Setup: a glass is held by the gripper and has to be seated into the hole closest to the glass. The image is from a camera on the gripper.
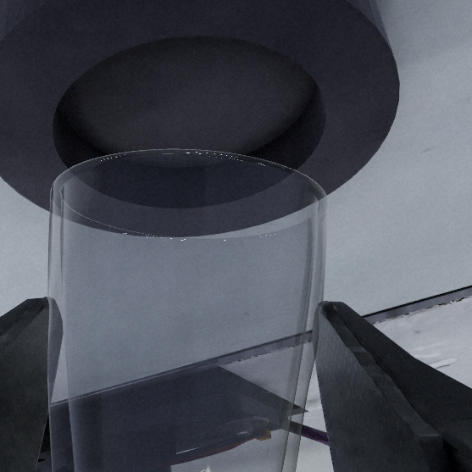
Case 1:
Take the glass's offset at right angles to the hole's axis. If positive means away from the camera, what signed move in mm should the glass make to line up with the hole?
-1 mm

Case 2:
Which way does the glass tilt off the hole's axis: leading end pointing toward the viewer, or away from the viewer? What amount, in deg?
Toward, 13.2°

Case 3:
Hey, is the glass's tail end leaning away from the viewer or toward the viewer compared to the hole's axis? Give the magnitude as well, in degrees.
Away, 13.2°

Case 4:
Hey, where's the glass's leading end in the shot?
(190, 201)

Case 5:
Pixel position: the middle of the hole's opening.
(191, 136)

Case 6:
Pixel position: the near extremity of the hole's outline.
(182, 36)

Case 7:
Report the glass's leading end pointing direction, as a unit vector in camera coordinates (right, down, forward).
[0.03, -0.95, 0.32]

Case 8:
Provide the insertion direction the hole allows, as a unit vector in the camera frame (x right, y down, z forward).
[-0.09, -0.84, 0.53]

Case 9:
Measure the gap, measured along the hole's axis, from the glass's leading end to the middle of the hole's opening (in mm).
18 mm

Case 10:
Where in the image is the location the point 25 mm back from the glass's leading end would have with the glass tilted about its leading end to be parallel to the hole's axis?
(199, 301)

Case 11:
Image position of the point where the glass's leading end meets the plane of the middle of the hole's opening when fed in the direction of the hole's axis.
(185, 139)

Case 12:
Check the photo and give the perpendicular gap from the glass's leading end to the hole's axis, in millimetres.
2 mm
